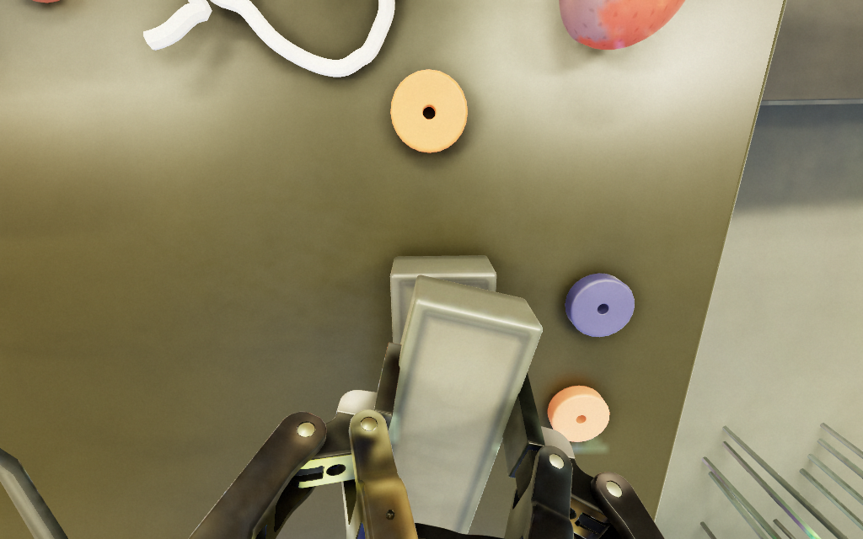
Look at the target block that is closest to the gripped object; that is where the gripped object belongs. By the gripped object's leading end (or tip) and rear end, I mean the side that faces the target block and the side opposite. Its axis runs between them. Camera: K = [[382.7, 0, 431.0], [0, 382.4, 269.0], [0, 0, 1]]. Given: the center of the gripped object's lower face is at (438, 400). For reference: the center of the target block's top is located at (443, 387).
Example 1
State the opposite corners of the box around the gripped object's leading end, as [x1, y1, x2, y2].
[365, 273, 525, 503]
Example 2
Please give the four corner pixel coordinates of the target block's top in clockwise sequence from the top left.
(389, 274), (497, 272), (486, 479), (398, 481)
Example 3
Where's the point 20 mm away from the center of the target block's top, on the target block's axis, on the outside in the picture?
(445, 413)
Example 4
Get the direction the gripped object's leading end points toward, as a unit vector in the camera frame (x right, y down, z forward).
[0.00, -0.31, 0.95]
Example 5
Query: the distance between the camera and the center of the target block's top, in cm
20.9 cm
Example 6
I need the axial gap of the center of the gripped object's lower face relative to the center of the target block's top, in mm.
9.5 mm
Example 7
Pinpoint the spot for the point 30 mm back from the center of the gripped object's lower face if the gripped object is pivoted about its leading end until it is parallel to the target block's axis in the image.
(441, 446)
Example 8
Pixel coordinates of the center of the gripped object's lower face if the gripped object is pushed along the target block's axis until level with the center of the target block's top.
(437, 388)
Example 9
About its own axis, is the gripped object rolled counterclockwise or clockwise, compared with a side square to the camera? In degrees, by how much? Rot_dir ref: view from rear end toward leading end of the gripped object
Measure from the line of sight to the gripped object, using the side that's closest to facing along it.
clockwise, 16°
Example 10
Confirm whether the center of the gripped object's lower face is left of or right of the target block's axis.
left
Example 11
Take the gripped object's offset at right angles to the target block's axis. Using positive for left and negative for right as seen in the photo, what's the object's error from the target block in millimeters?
+2.9 mm
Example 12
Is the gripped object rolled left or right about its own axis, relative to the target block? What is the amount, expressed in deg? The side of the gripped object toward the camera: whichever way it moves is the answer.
right, 14°
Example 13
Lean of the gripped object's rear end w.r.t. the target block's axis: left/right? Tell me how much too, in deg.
left, 1°
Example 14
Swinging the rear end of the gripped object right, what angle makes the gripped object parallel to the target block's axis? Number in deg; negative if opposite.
1
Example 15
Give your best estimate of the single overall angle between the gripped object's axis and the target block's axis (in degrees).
1°
